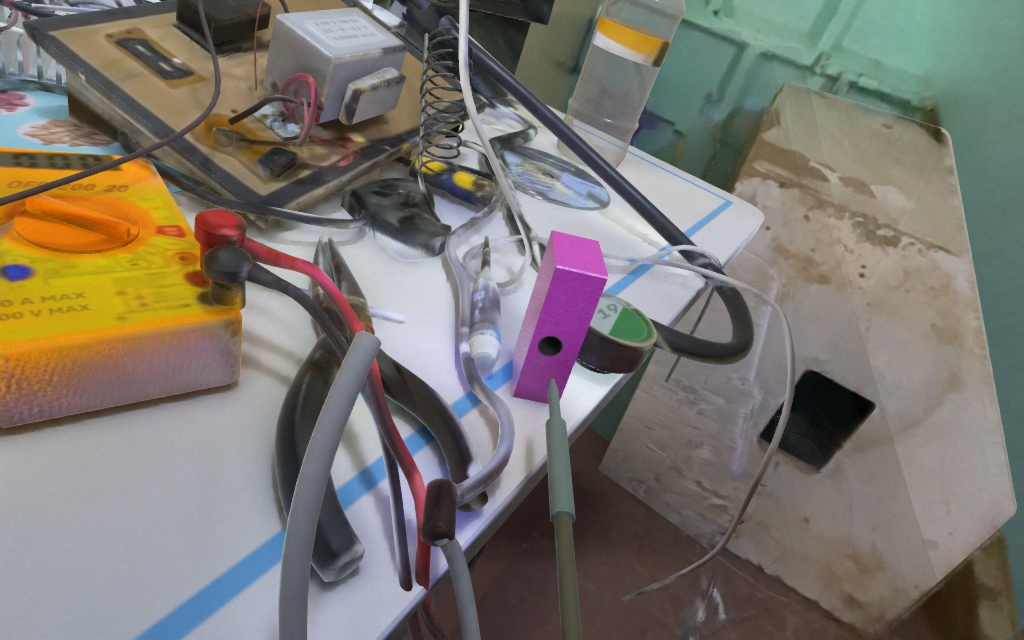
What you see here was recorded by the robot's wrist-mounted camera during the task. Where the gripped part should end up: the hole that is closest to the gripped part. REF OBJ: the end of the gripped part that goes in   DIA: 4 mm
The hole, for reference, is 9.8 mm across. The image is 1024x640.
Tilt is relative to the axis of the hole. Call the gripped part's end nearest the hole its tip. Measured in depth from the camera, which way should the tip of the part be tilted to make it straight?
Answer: Toward the camera
